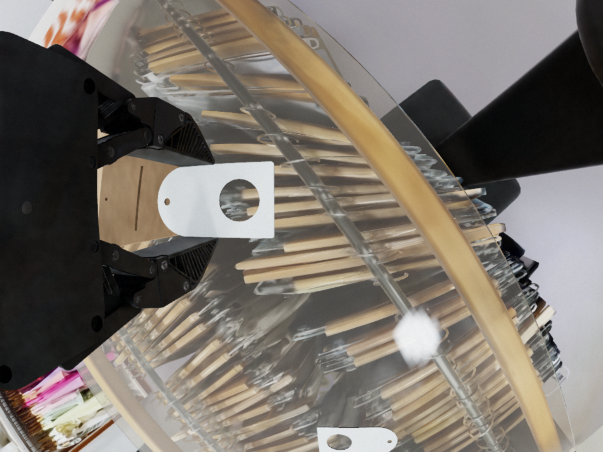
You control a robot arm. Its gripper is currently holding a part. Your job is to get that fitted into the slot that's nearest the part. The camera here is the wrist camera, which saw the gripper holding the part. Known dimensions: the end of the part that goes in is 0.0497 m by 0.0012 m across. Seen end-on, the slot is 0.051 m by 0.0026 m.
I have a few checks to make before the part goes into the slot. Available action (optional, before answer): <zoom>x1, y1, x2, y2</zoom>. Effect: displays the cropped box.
<zoom>30, 110, 280, 360</zoom>
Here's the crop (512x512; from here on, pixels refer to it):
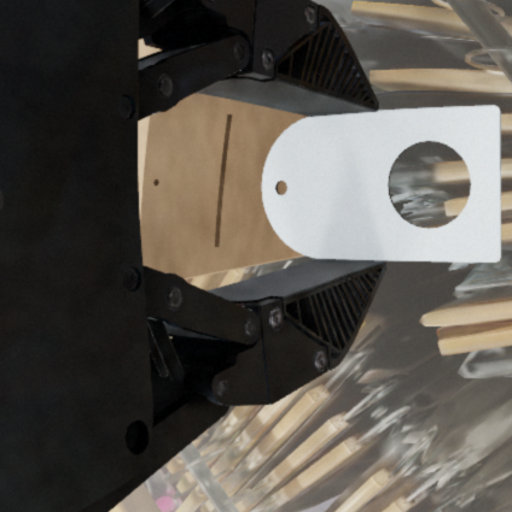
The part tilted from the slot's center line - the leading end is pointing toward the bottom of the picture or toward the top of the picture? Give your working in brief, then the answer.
Leading end at (262, 188)
50 mm back along its center line: (387, 185)
If it were straight, that would be at (378, 210)
The difference has a component of 26.3 px toward the top of the picture
At about 3.06 px/mm, that's 26.3 / 3.06 = 8.6 mm
Its tail end leans asin(8.6 / 50) = 10° that way, so its leading end points toward the bottom of the picture
=> down
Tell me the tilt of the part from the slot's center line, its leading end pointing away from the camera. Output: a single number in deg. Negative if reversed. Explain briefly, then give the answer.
If it were straight, the part would be seen about 50° from end-on
It's seen about 56° from end-on
Its tail end leans 56 - 50 = 6° further from the camera, so its leading end points nearer to the camera
=> -6
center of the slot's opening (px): (221, 181)
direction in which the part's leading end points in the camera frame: [-0.99, -0.01, 0.10]
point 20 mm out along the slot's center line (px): (259, 188)
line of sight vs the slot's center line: 46°
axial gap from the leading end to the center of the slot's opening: 21.7 mm
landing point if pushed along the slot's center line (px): (221, 180)
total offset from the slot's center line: 0.4 mm
